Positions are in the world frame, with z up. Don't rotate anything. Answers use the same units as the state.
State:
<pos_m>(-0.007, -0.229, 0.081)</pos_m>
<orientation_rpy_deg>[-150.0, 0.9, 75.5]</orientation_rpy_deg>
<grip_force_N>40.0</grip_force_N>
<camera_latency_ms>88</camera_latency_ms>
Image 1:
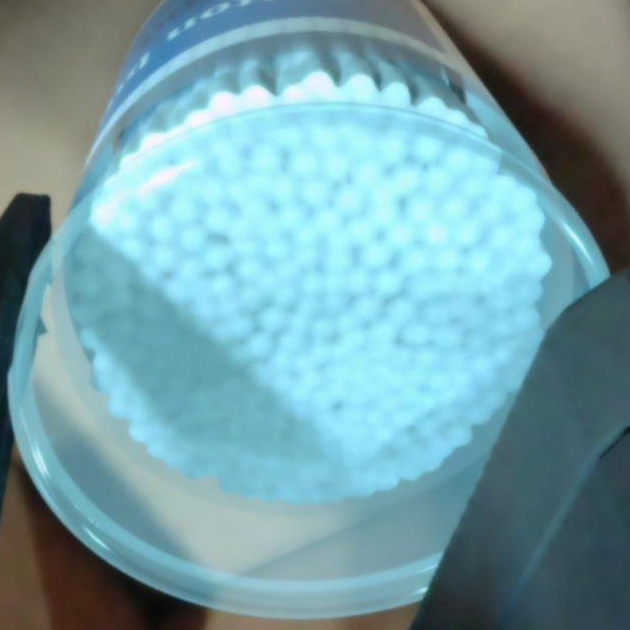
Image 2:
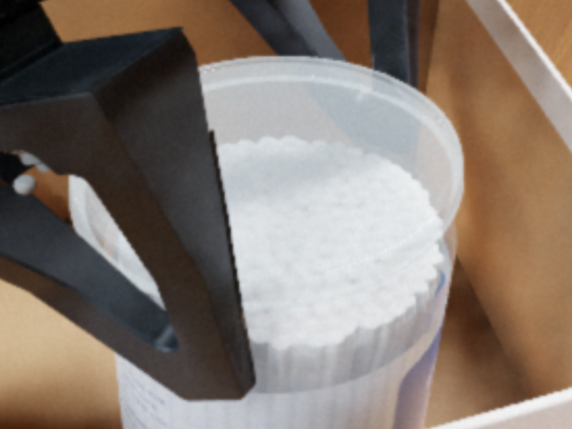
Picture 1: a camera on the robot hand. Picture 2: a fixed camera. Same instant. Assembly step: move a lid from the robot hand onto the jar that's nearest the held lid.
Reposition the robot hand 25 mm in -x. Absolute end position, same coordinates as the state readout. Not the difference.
(-0.032, -0.229, 0.081)
